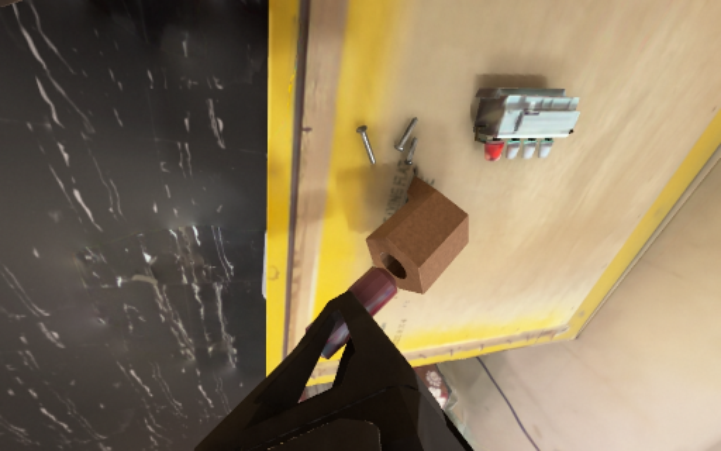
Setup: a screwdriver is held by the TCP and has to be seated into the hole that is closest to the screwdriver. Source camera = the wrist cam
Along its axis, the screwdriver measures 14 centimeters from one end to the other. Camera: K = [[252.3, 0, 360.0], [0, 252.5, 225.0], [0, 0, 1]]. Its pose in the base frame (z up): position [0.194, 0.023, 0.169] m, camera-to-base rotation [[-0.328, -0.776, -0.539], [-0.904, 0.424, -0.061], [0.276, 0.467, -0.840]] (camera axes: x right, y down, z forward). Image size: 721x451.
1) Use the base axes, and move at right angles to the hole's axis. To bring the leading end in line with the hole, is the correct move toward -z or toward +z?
-z
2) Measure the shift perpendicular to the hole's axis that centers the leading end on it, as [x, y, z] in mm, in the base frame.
[-3.9, 2.8, -6.0]
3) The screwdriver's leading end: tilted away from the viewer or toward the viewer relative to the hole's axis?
Toward
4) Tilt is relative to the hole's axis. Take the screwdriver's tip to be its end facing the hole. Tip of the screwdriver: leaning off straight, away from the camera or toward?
Toward
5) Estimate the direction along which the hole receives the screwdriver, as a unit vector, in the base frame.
[0.00, -0.91, -0.42]
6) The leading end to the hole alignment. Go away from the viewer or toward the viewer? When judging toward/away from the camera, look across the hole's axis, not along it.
Away
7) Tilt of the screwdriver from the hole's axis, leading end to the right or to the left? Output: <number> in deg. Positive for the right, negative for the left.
+2
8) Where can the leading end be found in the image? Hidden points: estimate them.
(389, 275)
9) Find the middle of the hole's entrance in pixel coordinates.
(392, 265)
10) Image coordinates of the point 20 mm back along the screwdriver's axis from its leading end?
(363, 299)
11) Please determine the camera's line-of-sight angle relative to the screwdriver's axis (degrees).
77
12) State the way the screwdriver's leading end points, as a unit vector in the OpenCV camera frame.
[0.74, -0.61, 0.28]
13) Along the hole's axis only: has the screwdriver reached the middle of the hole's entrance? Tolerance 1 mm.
No
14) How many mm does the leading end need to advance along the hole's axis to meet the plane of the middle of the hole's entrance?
9 mm
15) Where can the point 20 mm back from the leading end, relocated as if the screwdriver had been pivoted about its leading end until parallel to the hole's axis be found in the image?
(365, 300)
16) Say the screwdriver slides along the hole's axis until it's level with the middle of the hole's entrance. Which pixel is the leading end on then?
(399, 265)
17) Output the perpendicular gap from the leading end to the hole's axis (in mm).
8
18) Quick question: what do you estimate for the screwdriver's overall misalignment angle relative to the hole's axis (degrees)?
8
